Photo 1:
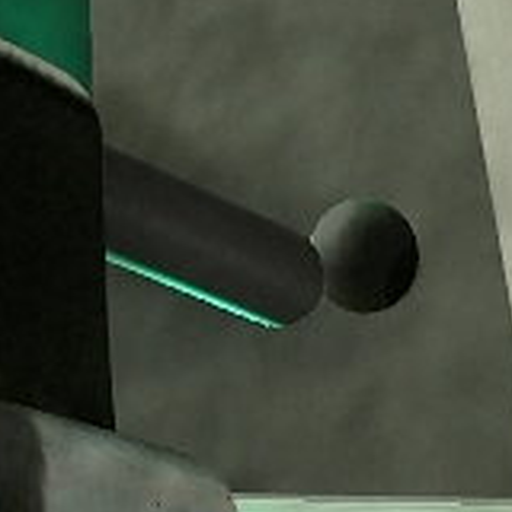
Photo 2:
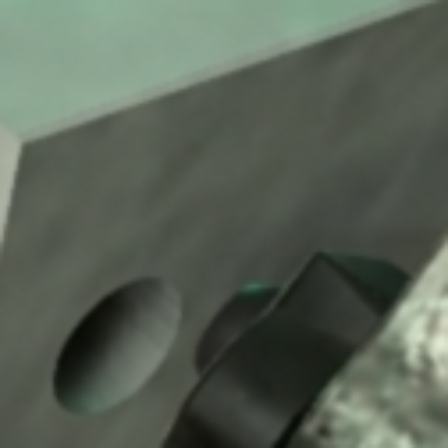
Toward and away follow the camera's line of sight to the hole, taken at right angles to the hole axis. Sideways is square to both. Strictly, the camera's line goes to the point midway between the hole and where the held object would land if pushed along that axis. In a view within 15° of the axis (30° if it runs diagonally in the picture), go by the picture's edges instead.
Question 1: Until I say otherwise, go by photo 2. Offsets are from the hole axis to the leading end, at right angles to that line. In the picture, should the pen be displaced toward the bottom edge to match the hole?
Yes
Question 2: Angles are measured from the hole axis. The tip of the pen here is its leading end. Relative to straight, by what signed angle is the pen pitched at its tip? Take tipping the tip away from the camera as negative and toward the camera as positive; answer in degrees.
+12°
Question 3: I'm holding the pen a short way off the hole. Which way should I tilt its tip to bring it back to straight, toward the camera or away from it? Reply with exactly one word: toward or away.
away
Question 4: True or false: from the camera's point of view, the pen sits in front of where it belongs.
False
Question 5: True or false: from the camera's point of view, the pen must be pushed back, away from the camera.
False
